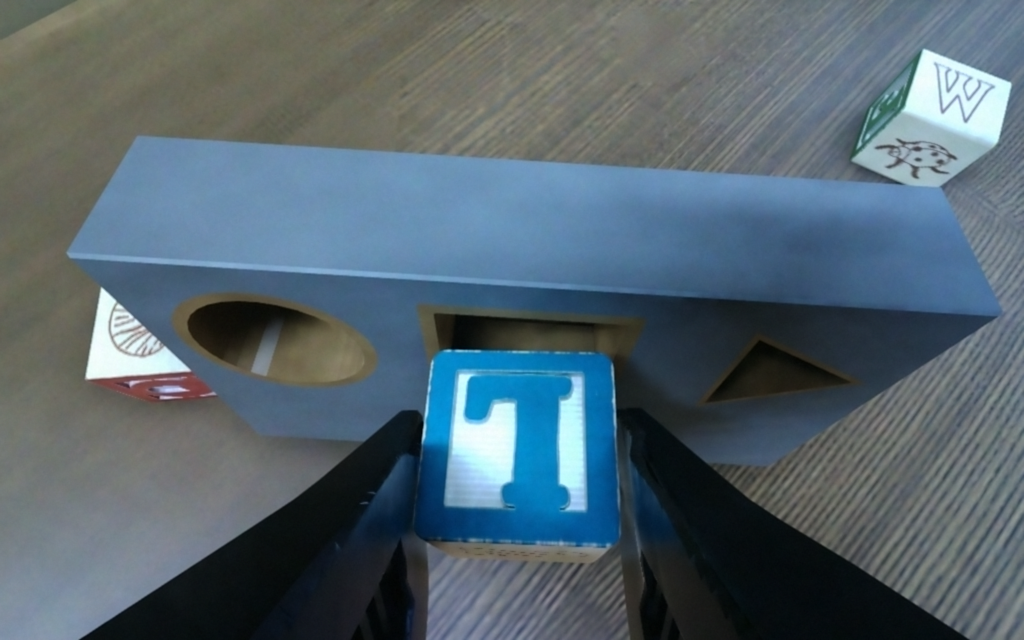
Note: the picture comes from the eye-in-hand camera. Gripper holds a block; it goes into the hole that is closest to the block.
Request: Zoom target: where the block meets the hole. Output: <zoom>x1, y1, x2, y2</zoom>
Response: <zoom>400, 270, 770, 640</zoom>
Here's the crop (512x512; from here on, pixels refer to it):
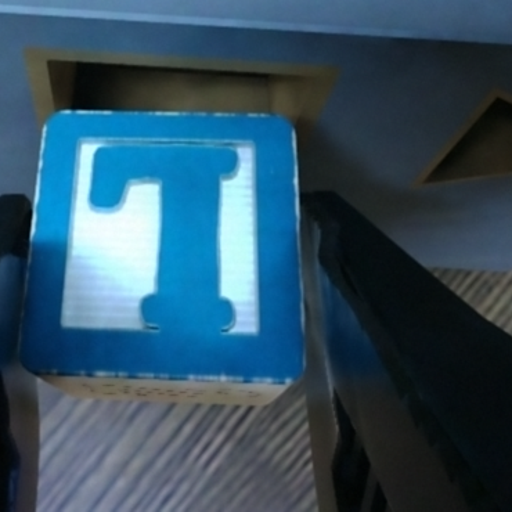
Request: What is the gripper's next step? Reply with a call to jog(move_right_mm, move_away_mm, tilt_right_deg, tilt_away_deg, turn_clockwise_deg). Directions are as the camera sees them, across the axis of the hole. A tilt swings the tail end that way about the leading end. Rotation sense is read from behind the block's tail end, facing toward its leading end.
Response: jog(0.1, -4.1, -1, -3, 5)
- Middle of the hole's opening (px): [173, 127]
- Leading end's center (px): [171, 155]
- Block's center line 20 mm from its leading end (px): [167, 303]
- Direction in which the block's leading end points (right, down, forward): [0.04, -0.88, 0.47]
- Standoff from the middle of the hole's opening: 2 mm
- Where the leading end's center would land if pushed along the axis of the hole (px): [172, 141]
